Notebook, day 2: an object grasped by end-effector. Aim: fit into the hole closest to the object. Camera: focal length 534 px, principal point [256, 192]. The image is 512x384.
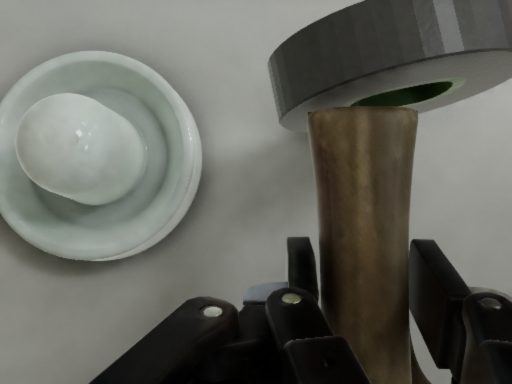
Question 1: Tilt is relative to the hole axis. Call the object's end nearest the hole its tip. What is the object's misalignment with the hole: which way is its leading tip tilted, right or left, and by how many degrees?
Right, 11 degrees
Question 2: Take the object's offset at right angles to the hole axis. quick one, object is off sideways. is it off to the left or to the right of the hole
to the left
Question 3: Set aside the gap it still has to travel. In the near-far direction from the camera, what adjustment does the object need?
Move it farther from the camera.
